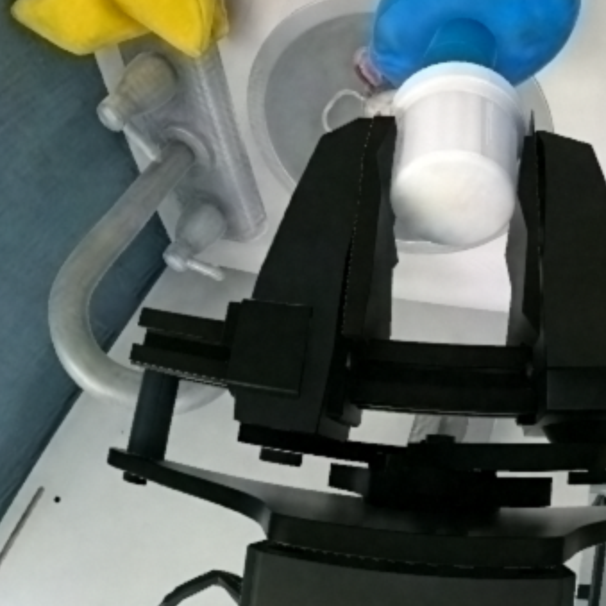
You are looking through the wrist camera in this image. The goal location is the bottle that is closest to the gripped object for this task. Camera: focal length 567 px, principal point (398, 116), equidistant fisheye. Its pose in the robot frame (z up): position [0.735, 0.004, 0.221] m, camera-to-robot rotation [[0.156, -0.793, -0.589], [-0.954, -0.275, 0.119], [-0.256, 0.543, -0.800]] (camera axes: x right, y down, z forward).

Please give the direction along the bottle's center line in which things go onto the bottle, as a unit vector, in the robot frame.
[0.00, 0.00, -1.00]
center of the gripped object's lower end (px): (457, 120)
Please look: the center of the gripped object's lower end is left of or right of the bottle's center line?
right
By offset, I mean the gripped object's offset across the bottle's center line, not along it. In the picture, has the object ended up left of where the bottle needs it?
No
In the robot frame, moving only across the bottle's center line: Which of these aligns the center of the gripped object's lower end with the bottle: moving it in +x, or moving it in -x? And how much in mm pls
-x, 1.3 mm
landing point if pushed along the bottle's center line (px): (472, 71)
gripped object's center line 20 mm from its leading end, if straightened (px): (435, 188)
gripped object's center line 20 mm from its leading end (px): (453, 190)
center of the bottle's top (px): (456, 72)
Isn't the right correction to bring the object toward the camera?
No
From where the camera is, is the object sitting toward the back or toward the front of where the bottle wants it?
front
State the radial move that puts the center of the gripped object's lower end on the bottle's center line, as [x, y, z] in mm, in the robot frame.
[-1.3, 3.4, 0.0]
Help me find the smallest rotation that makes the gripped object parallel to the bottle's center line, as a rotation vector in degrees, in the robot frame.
[-8, -2, 0]
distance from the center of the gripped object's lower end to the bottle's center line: 3.6 mm
